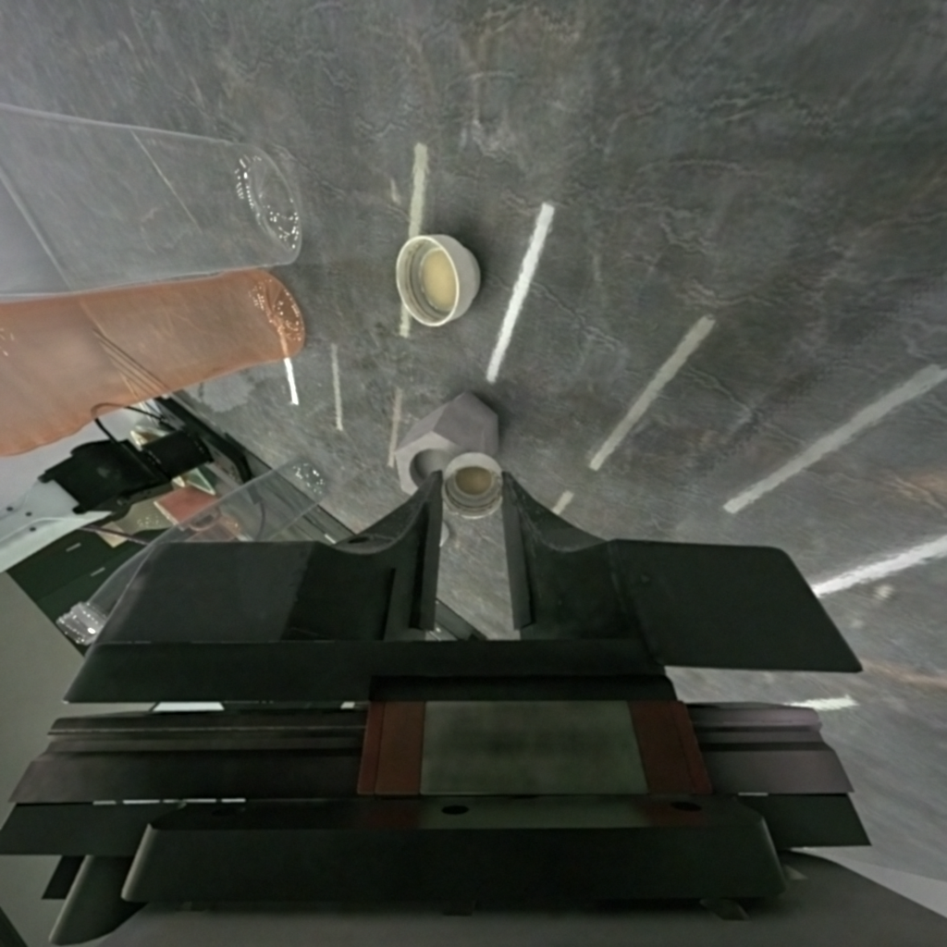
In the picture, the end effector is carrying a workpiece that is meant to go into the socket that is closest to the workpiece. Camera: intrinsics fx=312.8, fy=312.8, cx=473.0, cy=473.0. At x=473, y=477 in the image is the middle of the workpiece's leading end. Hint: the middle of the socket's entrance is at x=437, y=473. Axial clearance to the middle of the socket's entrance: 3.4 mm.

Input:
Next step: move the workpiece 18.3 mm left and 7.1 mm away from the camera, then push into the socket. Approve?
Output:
No. Tilt the workpiece's back end 5.2° left and 6.3° away from the camera, pivoting on its leading end. Then make that move, and guide it straight in.
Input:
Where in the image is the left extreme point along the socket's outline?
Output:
x=409, y=464
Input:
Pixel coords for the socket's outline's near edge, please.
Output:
x=444, y=449
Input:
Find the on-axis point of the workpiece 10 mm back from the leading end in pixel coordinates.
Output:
x=473, y=488
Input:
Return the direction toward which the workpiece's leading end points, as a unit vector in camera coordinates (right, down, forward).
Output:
[0.01, -0.48, 0.88]
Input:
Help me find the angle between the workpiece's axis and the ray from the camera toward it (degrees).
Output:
29.2°
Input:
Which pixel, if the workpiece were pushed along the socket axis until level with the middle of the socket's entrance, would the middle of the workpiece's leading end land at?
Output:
x=474, y=474
